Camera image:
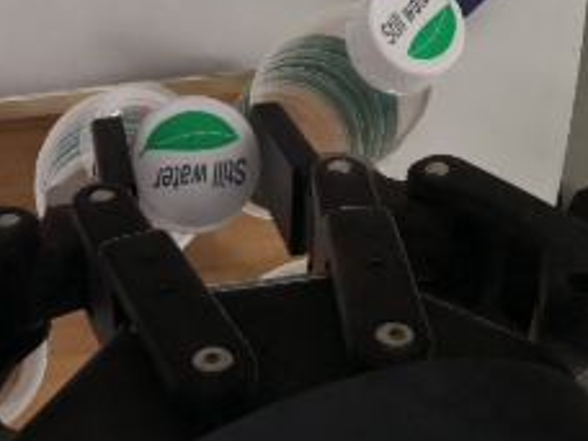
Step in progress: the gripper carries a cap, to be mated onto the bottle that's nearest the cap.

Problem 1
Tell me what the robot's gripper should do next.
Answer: Tilt the cap's tail end 2° up in the image, pivoting on its bottom. Move the cap 10.8 mm left and 11.7 mm up in the image. Then push it straight on.
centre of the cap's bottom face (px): [188, 170]
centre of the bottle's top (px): [143, 128]
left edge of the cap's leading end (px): [123, 171]
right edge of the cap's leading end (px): [252, 168]
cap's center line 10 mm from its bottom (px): [193, 163]
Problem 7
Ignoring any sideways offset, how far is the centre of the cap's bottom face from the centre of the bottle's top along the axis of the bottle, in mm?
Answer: Unclear from this far: about 0 to 7 mm. A closer look would settle it.
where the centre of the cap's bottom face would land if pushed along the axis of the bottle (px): [187, 172]
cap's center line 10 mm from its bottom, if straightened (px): [194, 161]
